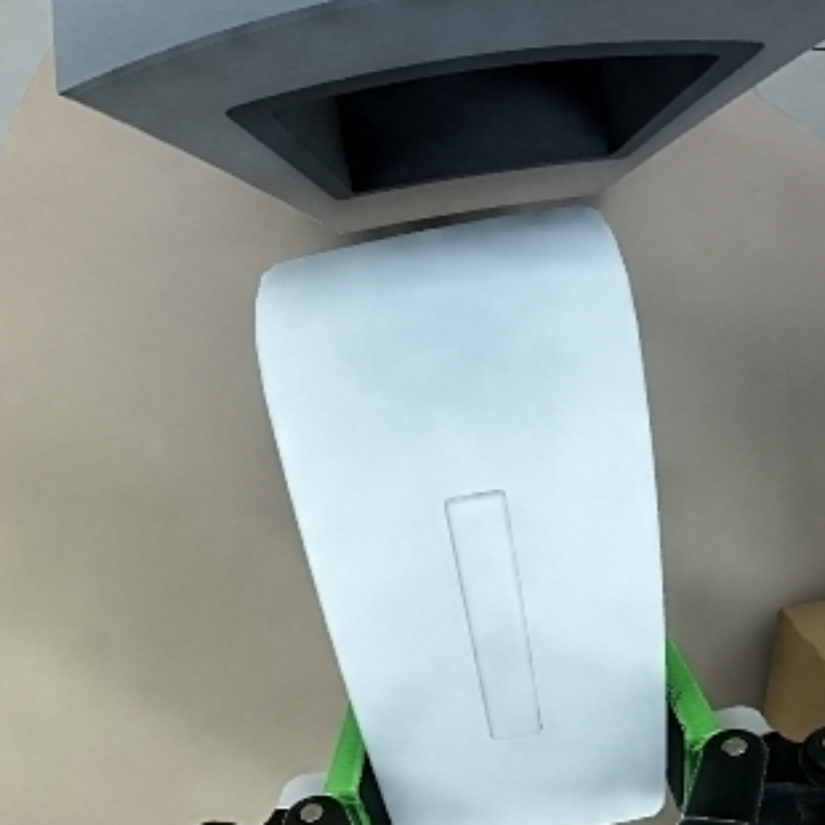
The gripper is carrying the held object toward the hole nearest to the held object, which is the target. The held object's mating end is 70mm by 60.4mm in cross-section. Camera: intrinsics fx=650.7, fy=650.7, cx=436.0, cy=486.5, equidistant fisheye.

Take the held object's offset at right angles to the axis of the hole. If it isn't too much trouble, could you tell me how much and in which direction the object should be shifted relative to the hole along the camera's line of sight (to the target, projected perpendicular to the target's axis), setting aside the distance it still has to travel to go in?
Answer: 8.3 mm toward the camera
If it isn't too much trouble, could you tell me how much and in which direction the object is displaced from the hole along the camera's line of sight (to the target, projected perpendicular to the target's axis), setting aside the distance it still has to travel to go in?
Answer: 8.3 mm away from the camera
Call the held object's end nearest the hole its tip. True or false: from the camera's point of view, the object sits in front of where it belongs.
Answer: False
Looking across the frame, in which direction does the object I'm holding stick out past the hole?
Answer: To the left.
